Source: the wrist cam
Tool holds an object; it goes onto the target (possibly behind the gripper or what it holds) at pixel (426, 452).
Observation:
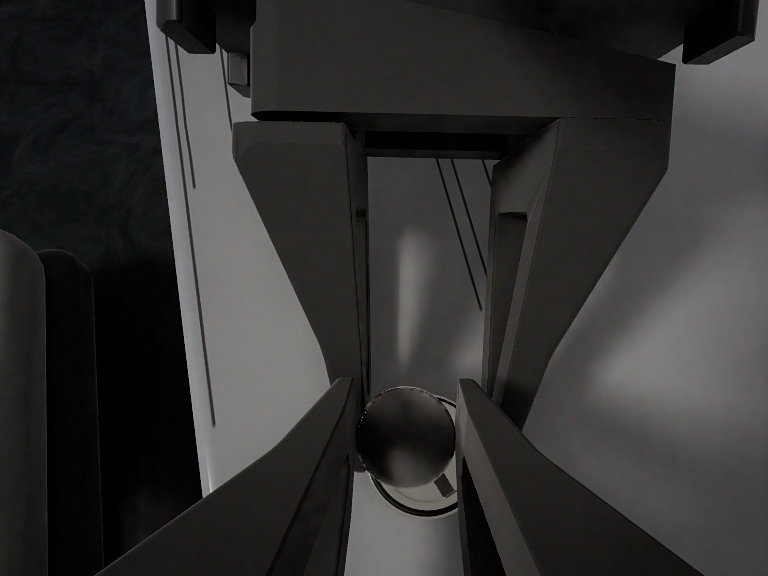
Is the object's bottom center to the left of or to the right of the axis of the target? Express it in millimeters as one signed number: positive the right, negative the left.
-5.4

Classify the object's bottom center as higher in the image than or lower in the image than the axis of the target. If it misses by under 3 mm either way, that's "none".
none

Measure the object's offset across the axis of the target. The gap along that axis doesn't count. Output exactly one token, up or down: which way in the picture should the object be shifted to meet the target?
down

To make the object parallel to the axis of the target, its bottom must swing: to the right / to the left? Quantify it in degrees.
2 degrees left

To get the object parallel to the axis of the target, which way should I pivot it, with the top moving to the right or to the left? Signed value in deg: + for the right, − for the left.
2

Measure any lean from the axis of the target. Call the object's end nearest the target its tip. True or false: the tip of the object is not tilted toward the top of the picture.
False

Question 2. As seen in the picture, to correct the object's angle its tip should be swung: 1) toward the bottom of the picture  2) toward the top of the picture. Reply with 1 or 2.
1

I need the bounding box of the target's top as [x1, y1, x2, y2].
[372, 398, 480, 510]

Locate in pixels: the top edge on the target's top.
(425, 397)

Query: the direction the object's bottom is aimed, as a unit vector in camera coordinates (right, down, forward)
[0.03, 0.07, 1.00]

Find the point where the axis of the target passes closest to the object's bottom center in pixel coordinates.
(432, 445)

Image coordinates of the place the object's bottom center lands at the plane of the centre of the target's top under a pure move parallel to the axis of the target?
(403, 444)

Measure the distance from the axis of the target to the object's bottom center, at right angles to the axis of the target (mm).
5.7
